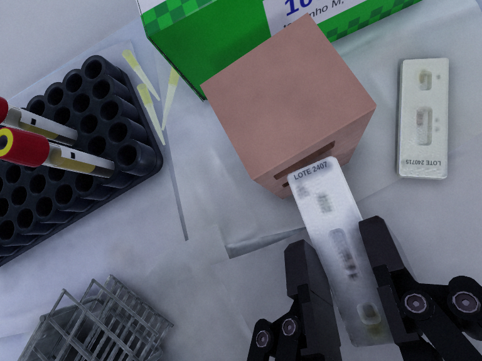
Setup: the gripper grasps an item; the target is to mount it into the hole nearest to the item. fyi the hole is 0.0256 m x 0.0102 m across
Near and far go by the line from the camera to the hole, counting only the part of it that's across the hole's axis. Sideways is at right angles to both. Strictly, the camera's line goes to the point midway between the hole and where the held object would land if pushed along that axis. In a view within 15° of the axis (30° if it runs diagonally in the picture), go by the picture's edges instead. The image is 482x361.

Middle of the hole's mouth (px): (304, 161)
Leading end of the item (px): (309, 165)
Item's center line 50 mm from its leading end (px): (361, 292)
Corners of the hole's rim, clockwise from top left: (272, 176), (335, 139), (333, 147), (276, 180)
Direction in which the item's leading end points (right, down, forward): [-0.33, -0.93, 0.18]
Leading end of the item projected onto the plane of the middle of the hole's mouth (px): (307, 162)
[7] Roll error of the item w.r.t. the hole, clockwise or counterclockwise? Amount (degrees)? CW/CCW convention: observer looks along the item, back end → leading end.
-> Counterclockwise, 16 deg
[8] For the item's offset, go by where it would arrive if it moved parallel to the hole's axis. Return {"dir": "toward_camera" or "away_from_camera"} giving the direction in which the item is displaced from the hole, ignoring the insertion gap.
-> {"dir": "away_from_camera"}
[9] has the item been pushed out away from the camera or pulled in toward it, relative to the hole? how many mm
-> pushed out away from the camera, 5 mm
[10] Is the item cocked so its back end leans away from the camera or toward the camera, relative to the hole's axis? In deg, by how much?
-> Away, 2 deg
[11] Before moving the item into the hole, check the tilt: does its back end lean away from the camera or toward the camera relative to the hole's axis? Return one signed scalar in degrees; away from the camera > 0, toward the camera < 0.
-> 2
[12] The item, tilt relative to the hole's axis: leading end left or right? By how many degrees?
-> Right, 9 deg
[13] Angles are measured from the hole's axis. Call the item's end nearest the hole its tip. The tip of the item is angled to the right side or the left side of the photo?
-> It is angled to the right side.
